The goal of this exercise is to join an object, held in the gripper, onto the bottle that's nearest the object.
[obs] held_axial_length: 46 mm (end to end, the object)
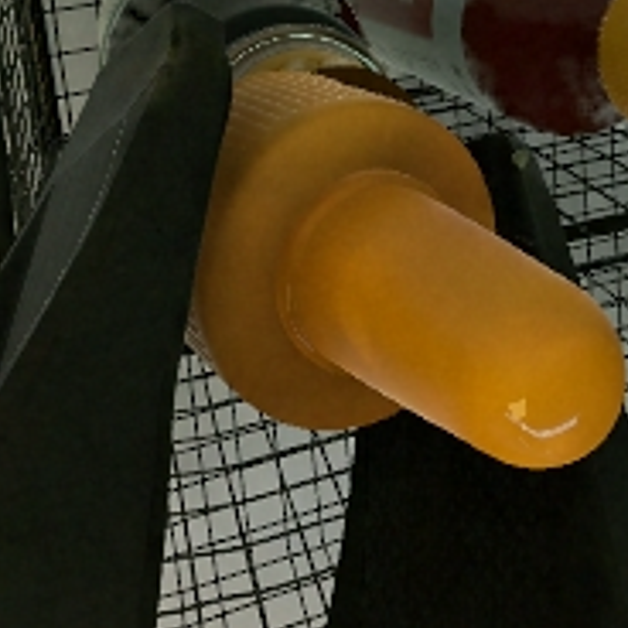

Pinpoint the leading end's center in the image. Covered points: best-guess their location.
(278, 215)
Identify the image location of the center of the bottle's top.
(337, 165)
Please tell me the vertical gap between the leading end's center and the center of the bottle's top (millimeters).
10 mm
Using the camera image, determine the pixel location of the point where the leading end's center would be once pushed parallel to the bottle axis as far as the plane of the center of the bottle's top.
(260, 188)
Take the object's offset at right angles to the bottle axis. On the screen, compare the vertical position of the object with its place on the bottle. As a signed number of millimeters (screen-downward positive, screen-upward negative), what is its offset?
+2 mm
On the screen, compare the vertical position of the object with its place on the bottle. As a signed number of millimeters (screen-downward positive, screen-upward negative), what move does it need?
-2 mm
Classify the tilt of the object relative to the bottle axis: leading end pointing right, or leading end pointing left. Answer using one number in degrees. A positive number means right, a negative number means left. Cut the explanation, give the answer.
-8.9
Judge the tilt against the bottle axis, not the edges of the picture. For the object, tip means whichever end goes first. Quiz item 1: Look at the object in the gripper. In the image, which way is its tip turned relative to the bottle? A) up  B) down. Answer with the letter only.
B
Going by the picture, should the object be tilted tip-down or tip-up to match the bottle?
tip-up
